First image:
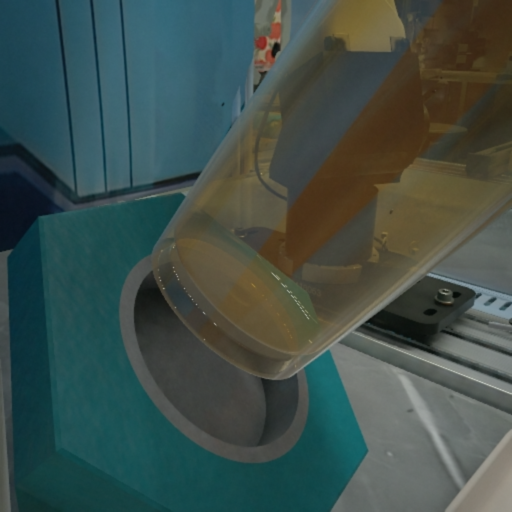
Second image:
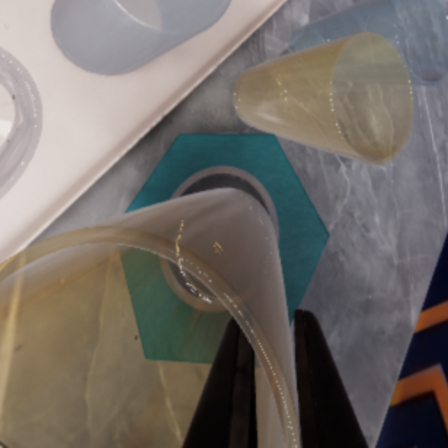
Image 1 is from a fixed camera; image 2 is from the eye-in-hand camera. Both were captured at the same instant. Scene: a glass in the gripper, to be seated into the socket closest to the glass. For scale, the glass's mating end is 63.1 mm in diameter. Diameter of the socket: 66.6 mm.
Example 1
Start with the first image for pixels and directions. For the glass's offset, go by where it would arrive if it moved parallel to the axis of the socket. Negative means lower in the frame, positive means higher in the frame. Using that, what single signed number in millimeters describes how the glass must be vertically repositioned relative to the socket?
-9.0 mm
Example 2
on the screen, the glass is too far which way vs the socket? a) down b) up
b
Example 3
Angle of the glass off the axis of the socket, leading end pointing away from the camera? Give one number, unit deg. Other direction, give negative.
-11.4
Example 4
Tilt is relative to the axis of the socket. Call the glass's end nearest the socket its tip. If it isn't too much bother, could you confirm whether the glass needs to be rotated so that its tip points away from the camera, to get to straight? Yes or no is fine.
Yes
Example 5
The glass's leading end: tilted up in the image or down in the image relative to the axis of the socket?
Down
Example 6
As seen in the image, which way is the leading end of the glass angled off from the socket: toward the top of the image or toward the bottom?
bottom
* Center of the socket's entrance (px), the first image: (223, 346)
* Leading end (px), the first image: (227, 306)
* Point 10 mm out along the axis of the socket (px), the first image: (243, 330)
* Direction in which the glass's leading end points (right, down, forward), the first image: [-0.64, 0.70, 0.31]
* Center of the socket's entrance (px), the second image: (217, 231)
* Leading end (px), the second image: (225, 243)
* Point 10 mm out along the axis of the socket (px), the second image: (213, 232)
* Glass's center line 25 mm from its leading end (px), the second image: (215, 259)
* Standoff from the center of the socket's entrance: 9.6 mm
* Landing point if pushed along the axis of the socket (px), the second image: (228, 242)
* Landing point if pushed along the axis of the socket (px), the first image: (208, 322)
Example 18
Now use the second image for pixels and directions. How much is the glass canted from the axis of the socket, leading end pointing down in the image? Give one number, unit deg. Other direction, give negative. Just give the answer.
-13.1
